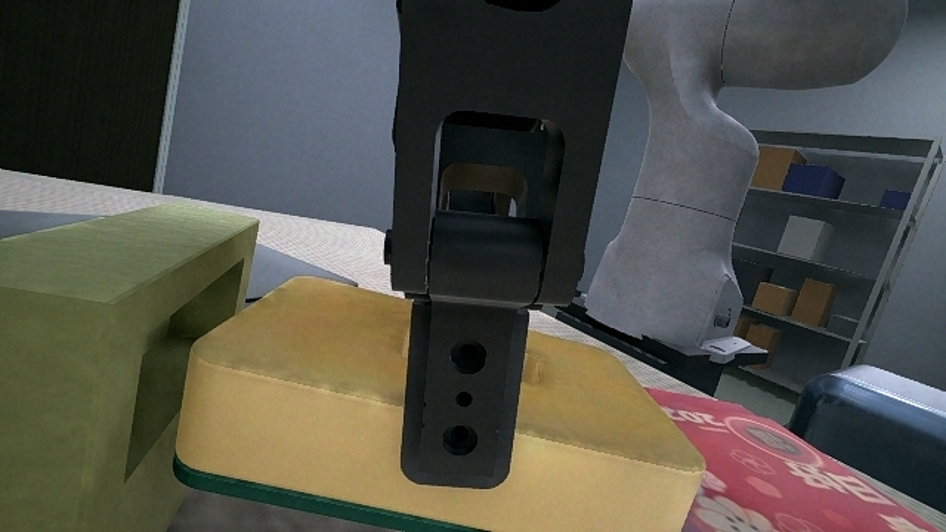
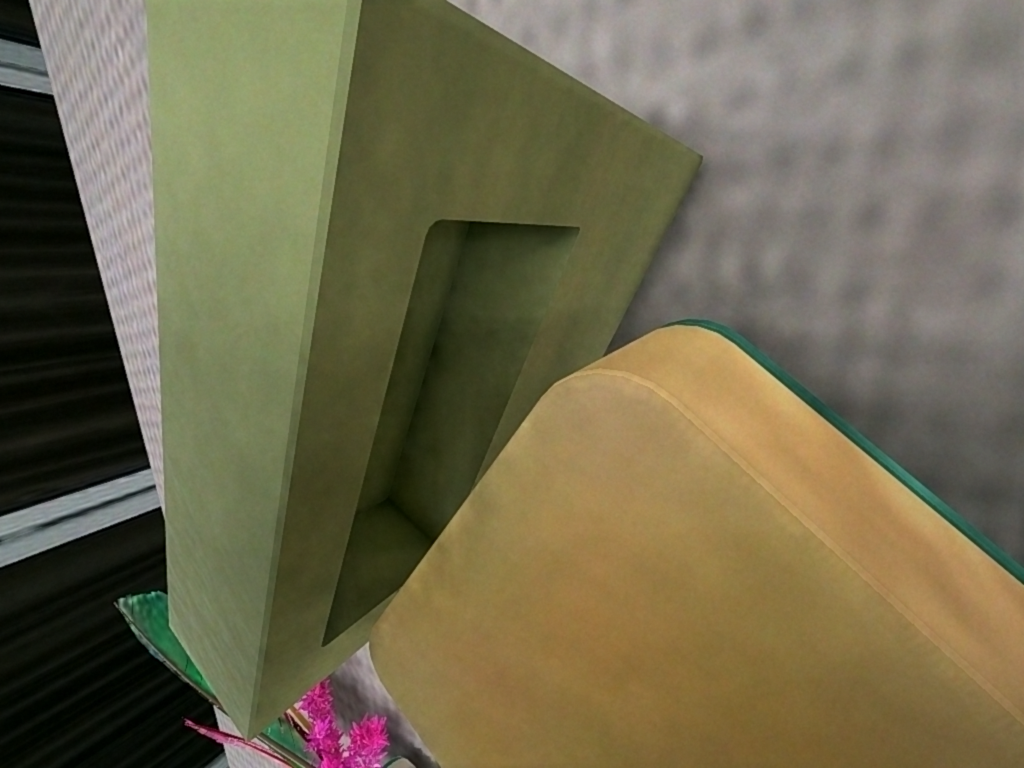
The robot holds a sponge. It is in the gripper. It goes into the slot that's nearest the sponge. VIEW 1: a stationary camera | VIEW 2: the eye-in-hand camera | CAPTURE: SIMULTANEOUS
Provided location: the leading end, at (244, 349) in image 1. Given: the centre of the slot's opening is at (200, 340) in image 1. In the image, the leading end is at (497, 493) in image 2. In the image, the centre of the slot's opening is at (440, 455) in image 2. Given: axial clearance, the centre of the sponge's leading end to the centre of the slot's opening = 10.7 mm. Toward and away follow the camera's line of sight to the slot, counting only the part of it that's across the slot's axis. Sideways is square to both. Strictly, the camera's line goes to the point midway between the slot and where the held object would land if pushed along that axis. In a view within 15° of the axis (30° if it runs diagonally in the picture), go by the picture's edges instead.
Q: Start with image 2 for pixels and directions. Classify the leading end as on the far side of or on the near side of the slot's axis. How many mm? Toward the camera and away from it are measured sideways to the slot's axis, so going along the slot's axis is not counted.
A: 0 mm
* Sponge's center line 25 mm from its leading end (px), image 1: (337, 370)
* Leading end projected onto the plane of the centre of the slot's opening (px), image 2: (446, 449)
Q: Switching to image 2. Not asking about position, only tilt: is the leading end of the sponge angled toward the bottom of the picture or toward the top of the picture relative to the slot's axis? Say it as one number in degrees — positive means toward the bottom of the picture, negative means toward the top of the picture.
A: -7.7
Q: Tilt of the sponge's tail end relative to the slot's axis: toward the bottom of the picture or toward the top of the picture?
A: Down
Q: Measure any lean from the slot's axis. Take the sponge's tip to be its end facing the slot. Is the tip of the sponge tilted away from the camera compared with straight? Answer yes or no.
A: no
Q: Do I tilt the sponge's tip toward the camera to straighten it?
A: No.
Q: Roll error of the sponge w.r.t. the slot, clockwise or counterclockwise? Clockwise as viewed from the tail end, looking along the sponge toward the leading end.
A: Counterclockwise
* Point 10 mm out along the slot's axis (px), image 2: (488, 495)
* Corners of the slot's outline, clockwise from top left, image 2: (430, 218), (581, 226), (445, 552), (319, 650)
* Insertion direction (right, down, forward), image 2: [-0.76, -0.54, 0.37]
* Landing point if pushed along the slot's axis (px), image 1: (200, 343)
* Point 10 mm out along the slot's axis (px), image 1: (241, 346)
